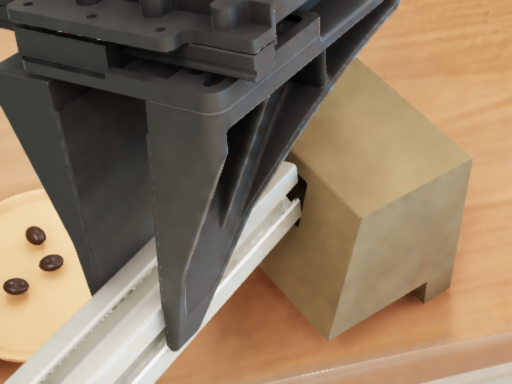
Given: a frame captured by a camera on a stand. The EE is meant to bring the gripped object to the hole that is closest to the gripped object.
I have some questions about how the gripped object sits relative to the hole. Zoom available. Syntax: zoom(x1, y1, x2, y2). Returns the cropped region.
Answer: zoom(170, 80, 370, 280)
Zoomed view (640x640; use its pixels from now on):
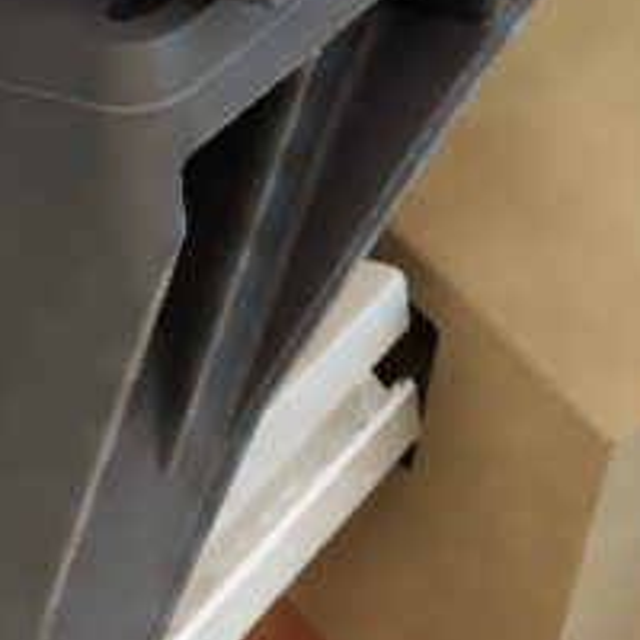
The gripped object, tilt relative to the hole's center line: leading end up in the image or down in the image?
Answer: up
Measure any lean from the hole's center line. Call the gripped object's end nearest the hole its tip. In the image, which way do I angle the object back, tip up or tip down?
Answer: Tip down
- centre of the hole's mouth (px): (358, 336)
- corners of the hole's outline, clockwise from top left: (305, 195), (440, 330), (410, 475), (281, 342)
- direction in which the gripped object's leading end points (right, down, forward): [0.52, -0.54, 0.67]
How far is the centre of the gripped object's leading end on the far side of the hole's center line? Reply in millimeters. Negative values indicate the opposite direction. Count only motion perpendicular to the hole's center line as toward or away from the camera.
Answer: -4
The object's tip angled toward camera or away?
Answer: away
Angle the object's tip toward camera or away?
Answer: toward
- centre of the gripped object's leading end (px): (322, 333)
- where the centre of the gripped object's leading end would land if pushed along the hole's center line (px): (368, 310)
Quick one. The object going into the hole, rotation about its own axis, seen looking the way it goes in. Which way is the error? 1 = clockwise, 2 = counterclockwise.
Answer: 2
